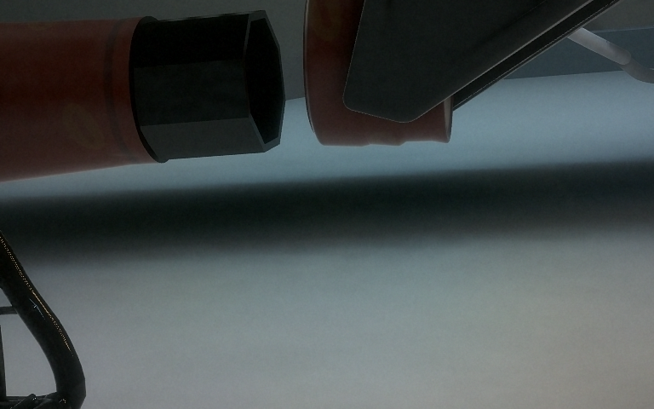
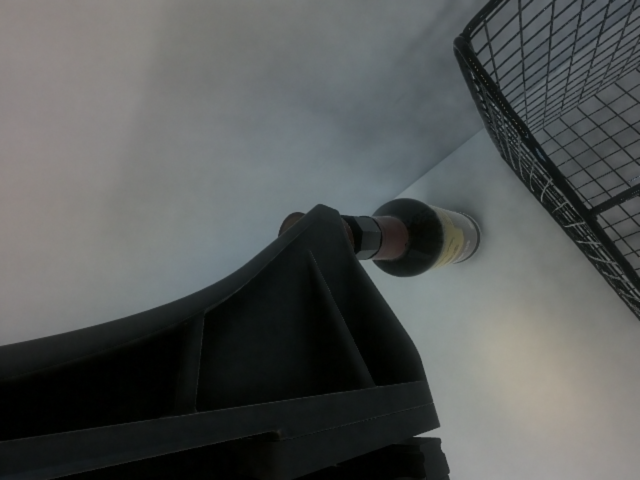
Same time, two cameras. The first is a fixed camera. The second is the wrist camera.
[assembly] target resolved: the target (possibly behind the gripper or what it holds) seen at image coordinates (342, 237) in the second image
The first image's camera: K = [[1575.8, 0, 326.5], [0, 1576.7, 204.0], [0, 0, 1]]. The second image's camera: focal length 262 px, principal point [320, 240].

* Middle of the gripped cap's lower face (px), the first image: [313, 58]
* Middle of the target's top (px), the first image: [264, 80]
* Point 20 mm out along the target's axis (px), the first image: [371, 71]
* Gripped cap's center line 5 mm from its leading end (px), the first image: [341, 58]
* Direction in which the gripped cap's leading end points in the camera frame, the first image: [-0.99, 0.00, 0.13]
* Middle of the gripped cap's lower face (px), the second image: [332, 244]
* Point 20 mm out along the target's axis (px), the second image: [319, 237]
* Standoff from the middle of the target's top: 9.1 mm
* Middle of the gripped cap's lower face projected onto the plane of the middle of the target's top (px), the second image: [342, 244]
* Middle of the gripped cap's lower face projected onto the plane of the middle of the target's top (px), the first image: [265, 62]

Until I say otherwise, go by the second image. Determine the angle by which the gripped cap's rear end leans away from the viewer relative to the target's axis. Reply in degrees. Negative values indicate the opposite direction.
8

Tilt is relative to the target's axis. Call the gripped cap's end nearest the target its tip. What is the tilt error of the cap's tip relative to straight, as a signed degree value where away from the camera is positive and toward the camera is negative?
-8°

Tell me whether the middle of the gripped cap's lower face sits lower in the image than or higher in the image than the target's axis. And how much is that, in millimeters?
3.6 mm lower

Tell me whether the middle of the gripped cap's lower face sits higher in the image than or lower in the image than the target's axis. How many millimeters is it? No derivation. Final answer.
3.6 mm lower

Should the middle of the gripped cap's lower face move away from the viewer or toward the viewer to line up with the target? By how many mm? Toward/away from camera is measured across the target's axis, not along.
0.2 mm away
